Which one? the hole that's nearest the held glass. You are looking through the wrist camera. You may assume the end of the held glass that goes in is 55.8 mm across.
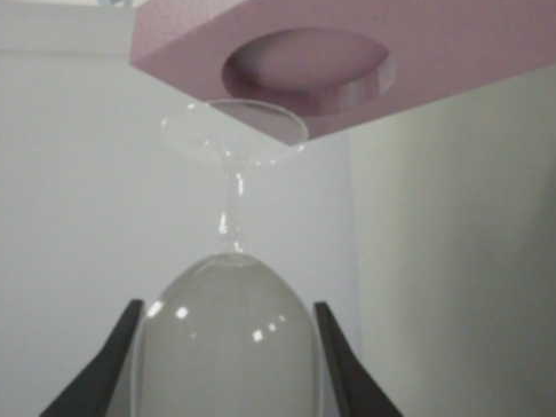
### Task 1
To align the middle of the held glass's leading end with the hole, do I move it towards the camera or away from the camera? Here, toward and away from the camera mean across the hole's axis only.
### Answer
towards

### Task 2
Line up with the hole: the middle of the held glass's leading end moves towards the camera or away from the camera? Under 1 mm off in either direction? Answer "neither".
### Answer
towards

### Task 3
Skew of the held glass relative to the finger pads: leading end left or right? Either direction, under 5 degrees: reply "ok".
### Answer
ok

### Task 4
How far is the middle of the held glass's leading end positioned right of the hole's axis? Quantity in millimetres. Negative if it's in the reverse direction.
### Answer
-26

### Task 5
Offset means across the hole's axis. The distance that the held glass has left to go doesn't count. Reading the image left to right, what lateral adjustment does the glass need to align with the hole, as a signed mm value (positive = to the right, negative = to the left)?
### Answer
+26 mm
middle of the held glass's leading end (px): x=234, y=134
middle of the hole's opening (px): x=307, y=78
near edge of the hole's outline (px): x=314, y=26
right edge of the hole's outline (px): x=394, y=78
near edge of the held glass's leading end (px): x=229, y=98
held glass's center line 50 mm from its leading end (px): x=231, y=266
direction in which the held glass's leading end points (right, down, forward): [0.01, -0.91, 0.42]

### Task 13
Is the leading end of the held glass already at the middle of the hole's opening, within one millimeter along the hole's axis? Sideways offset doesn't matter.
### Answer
no
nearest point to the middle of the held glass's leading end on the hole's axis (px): x=307, y=93
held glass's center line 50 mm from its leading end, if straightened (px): x=230, y=266
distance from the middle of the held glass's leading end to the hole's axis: 41 mm
